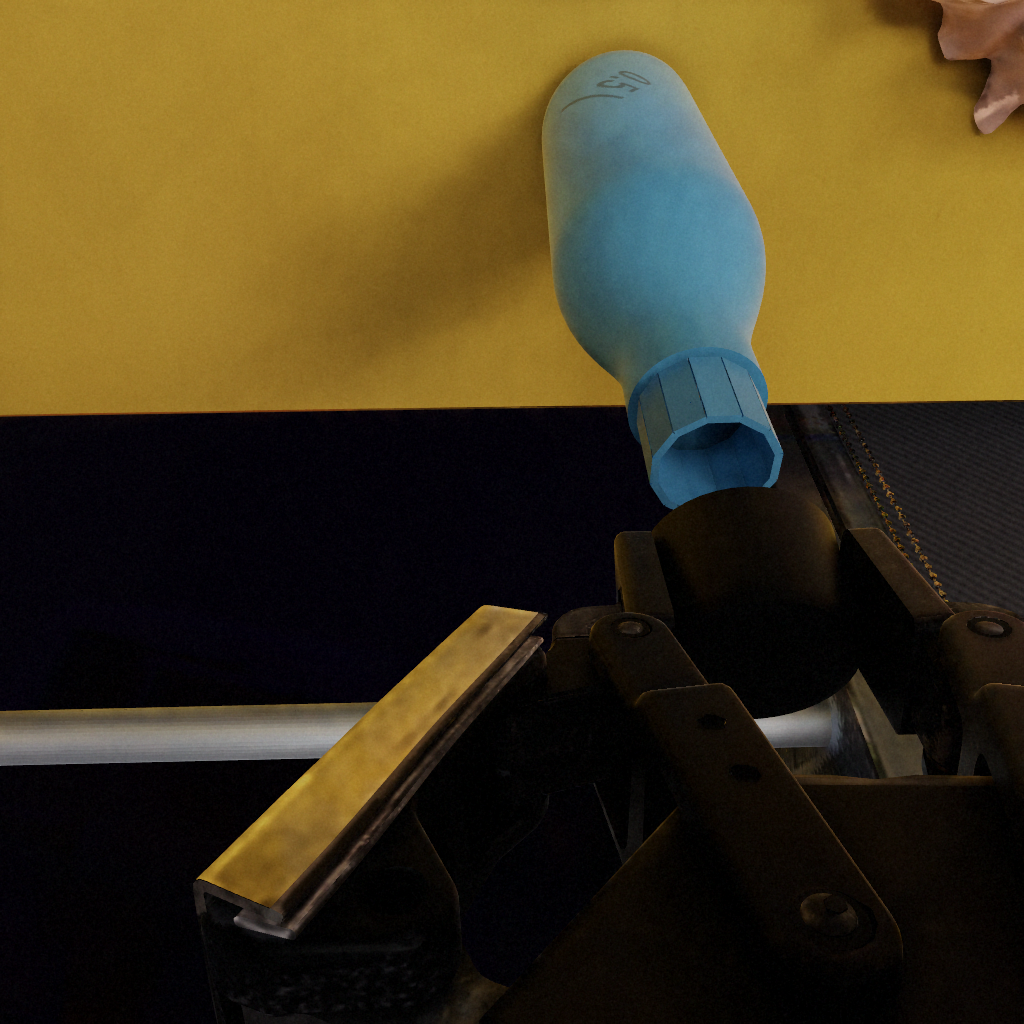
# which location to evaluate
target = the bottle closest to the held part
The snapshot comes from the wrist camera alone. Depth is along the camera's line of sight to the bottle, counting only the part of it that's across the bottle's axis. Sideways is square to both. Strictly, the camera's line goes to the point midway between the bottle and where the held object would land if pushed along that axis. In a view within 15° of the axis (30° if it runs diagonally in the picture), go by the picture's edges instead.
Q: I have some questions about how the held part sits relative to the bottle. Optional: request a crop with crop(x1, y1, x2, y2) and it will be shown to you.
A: crop(460, 280, 920, 740)
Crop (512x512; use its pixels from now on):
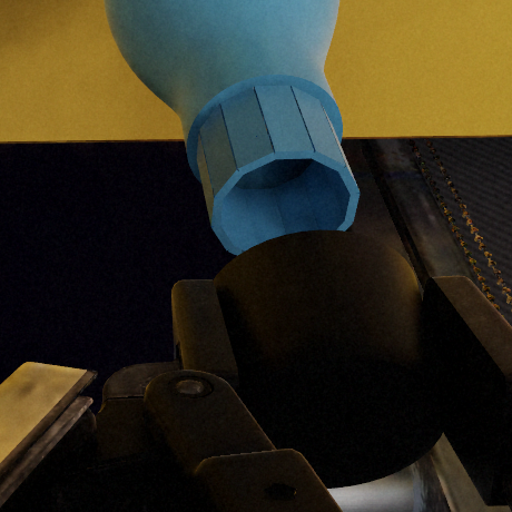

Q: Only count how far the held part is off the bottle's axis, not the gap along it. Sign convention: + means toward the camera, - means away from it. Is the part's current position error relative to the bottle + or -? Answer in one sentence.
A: The error is +.

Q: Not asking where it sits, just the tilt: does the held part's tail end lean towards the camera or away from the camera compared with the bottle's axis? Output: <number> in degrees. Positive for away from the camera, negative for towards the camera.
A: 1

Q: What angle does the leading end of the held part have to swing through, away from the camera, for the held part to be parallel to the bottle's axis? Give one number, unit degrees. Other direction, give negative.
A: 1

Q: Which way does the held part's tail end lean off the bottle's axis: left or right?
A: left

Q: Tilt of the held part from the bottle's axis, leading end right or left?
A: right

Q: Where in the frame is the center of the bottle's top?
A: (284, 210)

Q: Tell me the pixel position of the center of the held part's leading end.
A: (308, 305)

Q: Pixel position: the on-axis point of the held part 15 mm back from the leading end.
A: (321, 371)

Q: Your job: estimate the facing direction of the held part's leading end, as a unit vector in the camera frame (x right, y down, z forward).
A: [0.04, -0.70, 0.71]

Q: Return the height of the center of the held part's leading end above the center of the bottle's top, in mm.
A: 38.3

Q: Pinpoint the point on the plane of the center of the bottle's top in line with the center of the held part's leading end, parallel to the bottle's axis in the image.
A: (269, 176)
